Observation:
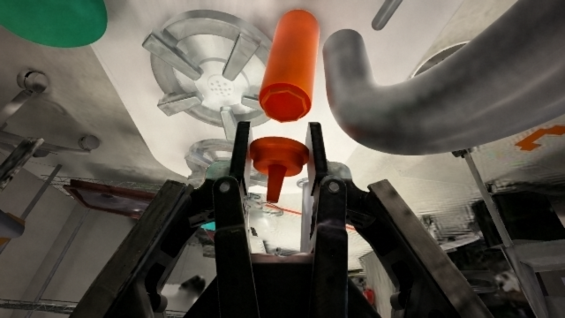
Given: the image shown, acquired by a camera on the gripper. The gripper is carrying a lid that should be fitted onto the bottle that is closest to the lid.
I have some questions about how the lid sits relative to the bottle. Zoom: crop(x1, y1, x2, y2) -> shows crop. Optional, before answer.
crop(210, 50, 380, 220)
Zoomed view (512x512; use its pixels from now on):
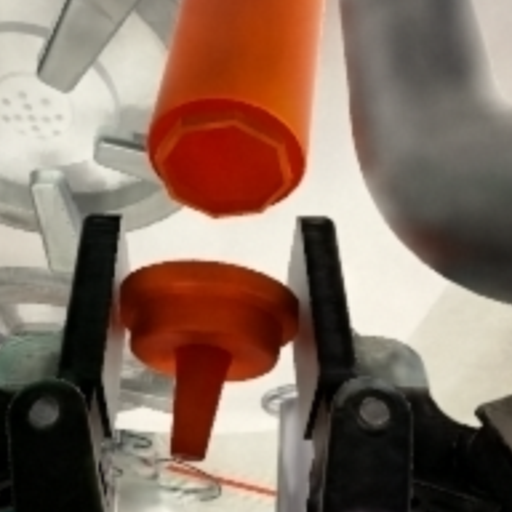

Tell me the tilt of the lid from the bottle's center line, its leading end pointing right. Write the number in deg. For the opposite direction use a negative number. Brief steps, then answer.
Leading end at (209, 301)
30 mm back along its center line: (197, 454)
If it were straight, that would be at (194, 444)
The difference has a component of 3.4 px right
At about 5.78 px/mm, that's 3.4 / 5.78 = 0.6 mm
Its back end leans asin(0.6 / 30) = 1° that way, so its leading end points left
Final answer: -1

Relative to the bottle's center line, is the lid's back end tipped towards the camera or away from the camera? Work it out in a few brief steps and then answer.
Leading end at (209, 301)
30 mm back along its center line: (197, 454)
If it were straight, that would be at (194, 444)
The difference has a component of 10.8 px away from the camera
At about 2.3 px/mm, that's 10.8 / 2.3 = 4.7 mm
Its back end leans asin(4.7 / 30) = 9° that way, so its leading end points towards the camera
Final answer: Away

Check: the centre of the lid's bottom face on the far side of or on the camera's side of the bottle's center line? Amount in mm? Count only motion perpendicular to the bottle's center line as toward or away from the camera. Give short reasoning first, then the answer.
Leading end at (209, 301), bottle at (222, 173)
Gap along the axis ≈ 31.5 mm
Pushed straight on, it lands at (221, 182)
Its miss has a component of 8.9 px away from the camera
Scale that way ≈ 3.34 px/mm
Offset = 8.9 / 3.34 = 2.7 mm
Final answer: 2.7 mm to the far side

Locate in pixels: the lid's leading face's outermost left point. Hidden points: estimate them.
(118, 293)

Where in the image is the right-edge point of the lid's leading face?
(299, 308)

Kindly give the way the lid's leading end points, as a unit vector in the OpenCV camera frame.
[0.07, -0.91, 0.40]
